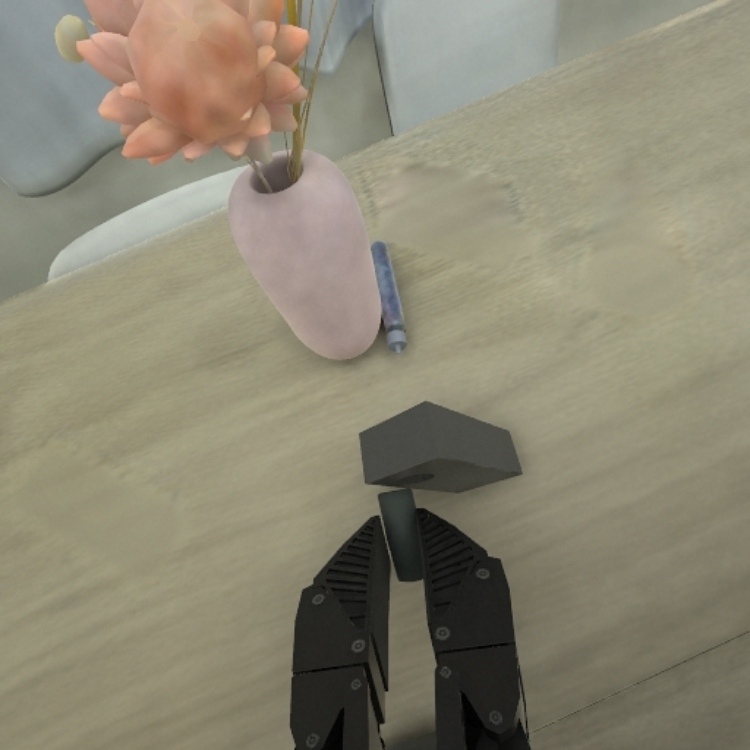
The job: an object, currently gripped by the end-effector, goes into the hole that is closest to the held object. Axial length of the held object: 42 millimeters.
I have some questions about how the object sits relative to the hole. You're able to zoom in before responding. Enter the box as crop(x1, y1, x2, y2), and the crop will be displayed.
crop(290, 450, 470, 630)
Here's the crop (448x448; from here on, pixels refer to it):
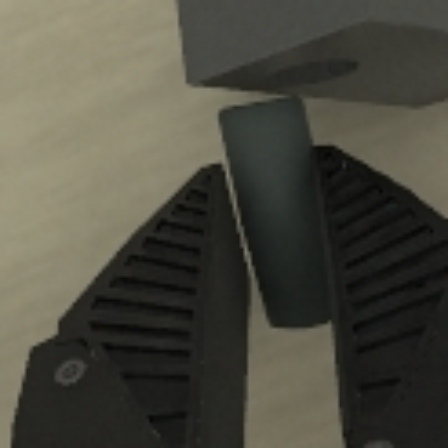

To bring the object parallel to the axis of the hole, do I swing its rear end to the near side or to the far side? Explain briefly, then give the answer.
If it were straight, the object would be seen about 79° from end-on
It's seen about 90° from end-on
Its rear end leans 90 - 79 = 11° to the far side, so its leading end points to the near side
So: near side

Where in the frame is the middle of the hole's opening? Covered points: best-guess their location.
(311, 73)

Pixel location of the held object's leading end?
(259, 101)

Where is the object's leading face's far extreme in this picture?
(260, 101)

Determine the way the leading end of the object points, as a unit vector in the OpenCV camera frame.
[-0.17, -0.94, 0.30]

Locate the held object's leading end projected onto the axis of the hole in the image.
(314, 89)

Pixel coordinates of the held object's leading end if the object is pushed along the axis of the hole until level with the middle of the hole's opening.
(256, 86)

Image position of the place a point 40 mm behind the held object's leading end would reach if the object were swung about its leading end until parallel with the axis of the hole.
(292, 318)
